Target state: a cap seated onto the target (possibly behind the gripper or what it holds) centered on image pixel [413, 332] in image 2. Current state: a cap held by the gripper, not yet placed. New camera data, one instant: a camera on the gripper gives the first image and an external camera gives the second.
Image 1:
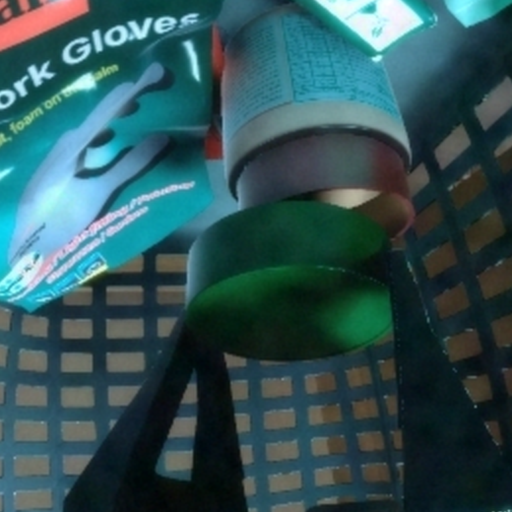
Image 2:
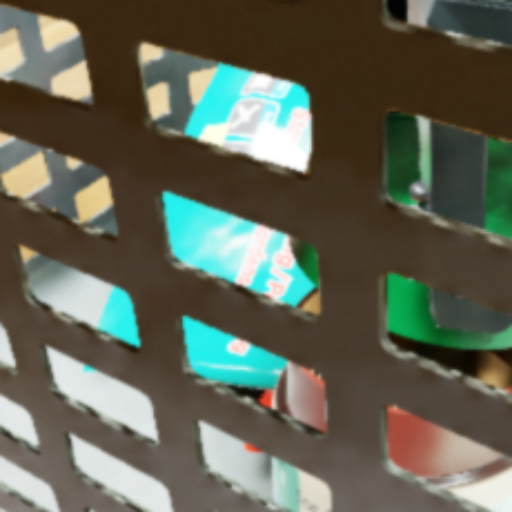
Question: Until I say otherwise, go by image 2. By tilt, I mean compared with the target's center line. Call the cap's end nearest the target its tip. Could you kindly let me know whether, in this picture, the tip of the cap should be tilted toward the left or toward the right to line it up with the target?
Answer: The tip should be tilted toward the right.
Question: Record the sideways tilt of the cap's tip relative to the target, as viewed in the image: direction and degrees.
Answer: Left, 13°
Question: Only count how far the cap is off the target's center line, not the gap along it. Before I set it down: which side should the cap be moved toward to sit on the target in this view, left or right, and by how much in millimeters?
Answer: Left, 1.8 millimeters
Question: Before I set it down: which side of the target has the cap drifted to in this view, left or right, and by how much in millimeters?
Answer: Right, 1.8 millimeters
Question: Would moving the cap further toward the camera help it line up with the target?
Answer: Yes
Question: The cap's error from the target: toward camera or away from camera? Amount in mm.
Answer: Away from camera, 13.8 mm.
